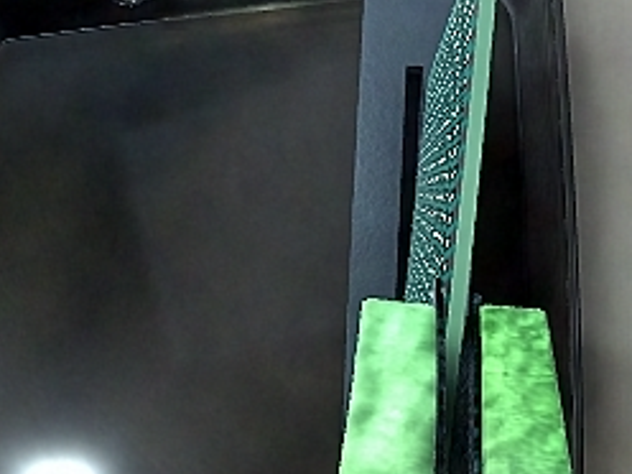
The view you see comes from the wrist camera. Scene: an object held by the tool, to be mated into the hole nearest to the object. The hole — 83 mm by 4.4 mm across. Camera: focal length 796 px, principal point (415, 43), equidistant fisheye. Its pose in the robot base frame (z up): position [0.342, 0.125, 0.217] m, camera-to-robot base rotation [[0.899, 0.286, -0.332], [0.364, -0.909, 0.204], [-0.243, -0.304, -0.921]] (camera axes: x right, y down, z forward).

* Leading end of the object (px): (414, 241)
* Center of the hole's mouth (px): (407, 231)
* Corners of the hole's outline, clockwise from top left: (406, 65), (423, 66), (408, 394), (391, 394)
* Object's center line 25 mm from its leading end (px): (418, 248)
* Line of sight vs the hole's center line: 3 degrees
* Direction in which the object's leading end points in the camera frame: [-0.04, 0.19, 0.98]
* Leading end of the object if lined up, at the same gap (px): (407, 231)
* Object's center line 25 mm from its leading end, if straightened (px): (419, 247)
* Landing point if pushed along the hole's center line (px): (413, 241)
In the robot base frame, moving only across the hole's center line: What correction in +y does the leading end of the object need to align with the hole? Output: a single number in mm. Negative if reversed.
2
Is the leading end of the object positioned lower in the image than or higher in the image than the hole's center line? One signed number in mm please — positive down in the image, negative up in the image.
2
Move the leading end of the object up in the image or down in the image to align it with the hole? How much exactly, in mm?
2 mm up
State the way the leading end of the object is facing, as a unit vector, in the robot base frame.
[-0.30, 0.02, -0.95]
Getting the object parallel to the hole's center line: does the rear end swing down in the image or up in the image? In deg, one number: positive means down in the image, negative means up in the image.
-1
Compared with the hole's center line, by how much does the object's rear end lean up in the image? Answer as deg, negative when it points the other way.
-1
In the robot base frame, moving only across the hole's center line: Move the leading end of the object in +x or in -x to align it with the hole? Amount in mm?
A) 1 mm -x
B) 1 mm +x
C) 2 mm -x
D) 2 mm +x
C
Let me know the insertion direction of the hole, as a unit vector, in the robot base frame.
[-0.31, 0.00, -0.95]
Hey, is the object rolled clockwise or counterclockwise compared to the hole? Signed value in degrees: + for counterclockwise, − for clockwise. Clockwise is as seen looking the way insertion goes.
-3
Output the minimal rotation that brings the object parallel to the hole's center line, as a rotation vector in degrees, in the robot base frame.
[-1, 1, 0]
